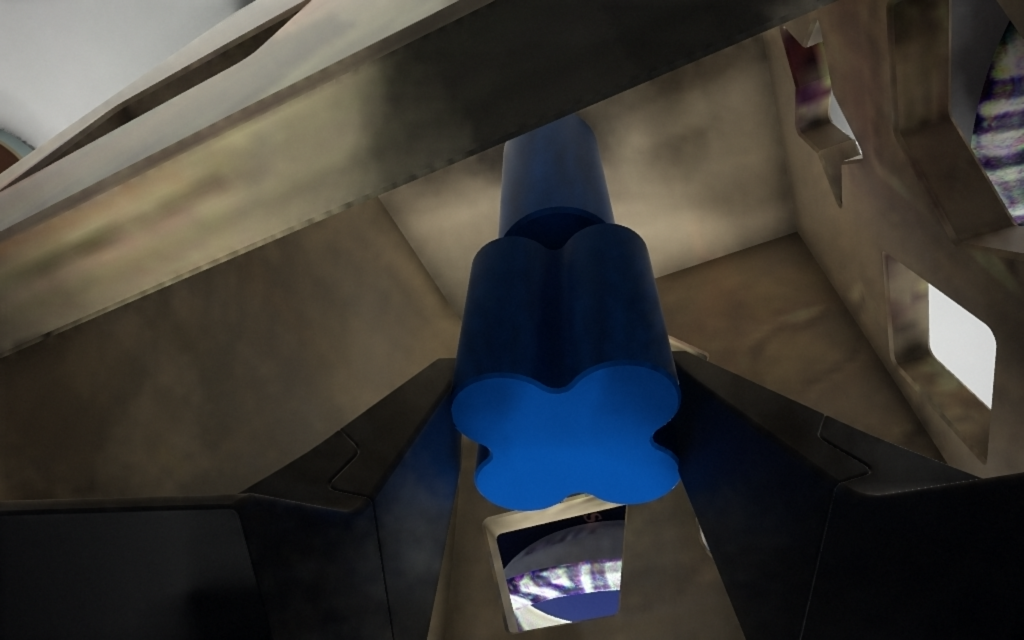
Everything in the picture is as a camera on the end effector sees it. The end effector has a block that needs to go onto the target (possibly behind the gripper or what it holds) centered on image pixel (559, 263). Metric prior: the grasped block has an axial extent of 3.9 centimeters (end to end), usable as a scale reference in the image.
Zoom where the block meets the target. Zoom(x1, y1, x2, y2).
zoom(380, 120, 740, 480)
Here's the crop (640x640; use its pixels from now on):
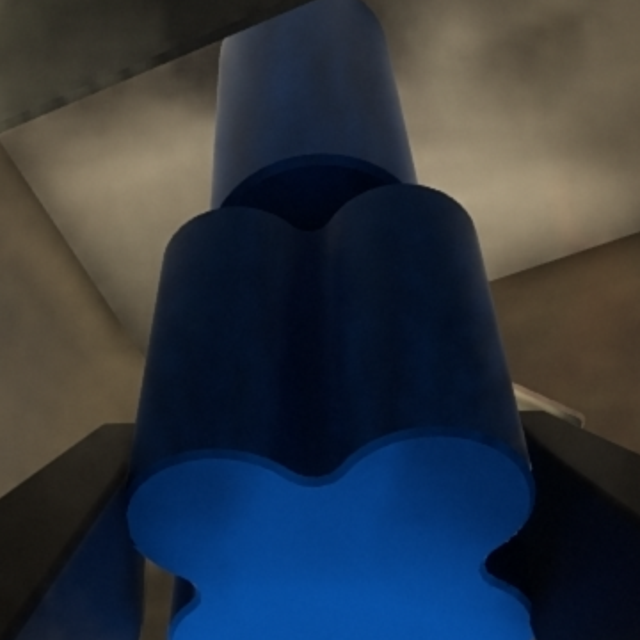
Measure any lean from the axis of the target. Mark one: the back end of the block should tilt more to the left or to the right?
right
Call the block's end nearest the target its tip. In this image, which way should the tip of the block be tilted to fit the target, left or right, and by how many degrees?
Left, 2 degrees
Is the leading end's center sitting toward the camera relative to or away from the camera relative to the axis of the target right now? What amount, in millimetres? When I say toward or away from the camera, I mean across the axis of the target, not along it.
0.5 mm away
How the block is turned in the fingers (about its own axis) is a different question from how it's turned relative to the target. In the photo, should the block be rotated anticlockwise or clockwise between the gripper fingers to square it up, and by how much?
It should be rotated 9° clockwise between the fingers.
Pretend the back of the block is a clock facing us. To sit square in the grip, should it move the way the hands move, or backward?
It should move the way the hands move, 9°.
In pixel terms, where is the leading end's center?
(327,321)
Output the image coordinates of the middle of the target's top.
(318,255)
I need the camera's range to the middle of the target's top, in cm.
14.1 cm
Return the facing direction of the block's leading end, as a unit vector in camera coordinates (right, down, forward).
[0.04, -0.64, 0.77]
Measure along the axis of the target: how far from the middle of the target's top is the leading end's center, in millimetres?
13.2 mm
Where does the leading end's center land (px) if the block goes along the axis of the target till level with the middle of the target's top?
(322,258)
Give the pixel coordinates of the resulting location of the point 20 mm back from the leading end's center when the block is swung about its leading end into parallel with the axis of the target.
(337,437)
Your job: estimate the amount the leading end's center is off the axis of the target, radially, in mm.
0.7
